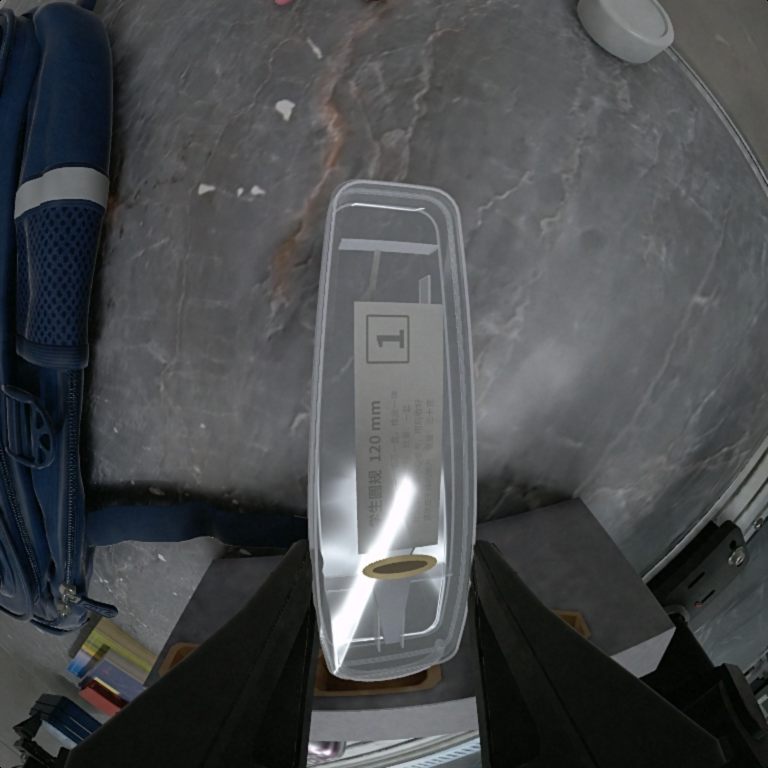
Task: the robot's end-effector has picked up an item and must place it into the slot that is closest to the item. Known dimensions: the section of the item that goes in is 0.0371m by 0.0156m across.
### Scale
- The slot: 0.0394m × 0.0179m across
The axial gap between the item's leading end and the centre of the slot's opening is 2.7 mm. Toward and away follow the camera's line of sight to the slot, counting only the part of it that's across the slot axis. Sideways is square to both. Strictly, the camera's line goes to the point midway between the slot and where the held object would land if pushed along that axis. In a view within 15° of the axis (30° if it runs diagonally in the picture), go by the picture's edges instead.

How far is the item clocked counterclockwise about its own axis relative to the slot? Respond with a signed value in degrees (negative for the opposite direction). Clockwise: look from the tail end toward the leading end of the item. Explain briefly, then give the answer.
Across its leading end, its midline runs from [360, 681] to [420, 670]
Matched to the slot, that would run from [359, 675] to [421, 676]
So it's rolled about 15° counterclockwise
=> 15
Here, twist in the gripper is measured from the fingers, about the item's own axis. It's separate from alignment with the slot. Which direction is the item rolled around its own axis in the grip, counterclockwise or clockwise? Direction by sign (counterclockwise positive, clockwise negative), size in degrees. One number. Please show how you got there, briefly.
Across its leading end, its midline runs from [360, 681] to [420, 670]
Square in the fingers, that would run from [359, 675] to [421, 675]
So it's rolled about 14° counterclockwise
=> 14
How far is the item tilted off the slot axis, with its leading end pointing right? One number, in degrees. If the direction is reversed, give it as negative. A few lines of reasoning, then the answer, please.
Leading end at [390, 676]
50 mm back along its center line: [391, 555]
If it were straight, that would be at [347, 579]
The difference has a component of 51.9 px right
At about 3.88 px/mm, that's 51.9 / 3.88 = 13.4 mm
Its tail end leans asin(13.4 / 50) = 16° that way, so its leading end points left
=> -16
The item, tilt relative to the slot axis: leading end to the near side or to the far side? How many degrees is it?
near side, 5°
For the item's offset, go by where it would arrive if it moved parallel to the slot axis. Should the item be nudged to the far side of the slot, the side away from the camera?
Yes
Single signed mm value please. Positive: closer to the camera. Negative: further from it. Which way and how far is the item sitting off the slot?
8.3
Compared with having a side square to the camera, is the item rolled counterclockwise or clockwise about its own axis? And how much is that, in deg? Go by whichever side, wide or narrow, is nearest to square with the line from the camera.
counterclockwise, 14°
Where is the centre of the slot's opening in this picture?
[369, 669]
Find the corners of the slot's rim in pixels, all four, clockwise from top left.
[319, 652], [424, 643], [427, 683], [312, 691]
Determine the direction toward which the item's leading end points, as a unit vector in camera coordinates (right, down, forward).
[0.00, 1.00, 0.08]
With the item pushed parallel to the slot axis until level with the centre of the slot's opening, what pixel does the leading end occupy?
[392, 679]
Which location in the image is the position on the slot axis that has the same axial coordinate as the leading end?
[367, 665]
